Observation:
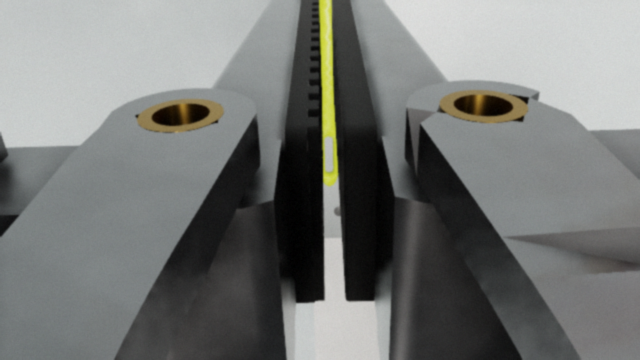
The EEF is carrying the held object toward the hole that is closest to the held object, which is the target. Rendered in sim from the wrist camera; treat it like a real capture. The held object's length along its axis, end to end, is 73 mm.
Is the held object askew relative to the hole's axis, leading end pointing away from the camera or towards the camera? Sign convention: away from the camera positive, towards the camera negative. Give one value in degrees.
1

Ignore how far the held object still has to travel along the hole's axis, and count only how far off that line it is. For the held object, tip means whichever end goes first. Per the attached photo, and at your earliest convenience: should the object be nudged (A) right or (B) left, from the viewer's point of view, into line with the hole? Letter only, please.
A

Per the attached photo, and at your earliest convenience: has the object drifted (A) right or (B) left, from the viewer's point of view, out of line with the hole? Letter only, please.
B

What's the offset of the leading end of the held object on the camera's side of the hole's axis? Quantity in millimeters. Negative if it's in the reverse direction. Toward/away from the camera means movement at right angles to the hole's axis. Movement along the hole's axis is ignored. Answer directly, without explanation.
0.5

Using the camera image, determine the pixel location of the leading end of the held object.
(329, 185)

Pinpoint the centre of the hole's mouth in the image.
(347, 211)

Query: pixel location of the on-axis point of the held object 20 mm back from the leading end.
(327, 98)

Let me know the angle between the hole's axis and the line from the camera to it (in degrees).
58

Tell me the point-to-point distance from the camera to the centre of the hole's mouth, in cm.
12.9 cm

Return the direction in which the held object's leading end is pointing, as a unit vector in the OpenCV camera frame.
[0.03, 0.87, 0.49]

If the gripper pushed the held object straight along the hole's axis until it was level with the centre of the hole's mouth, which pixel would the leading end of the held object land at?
(329, 212)
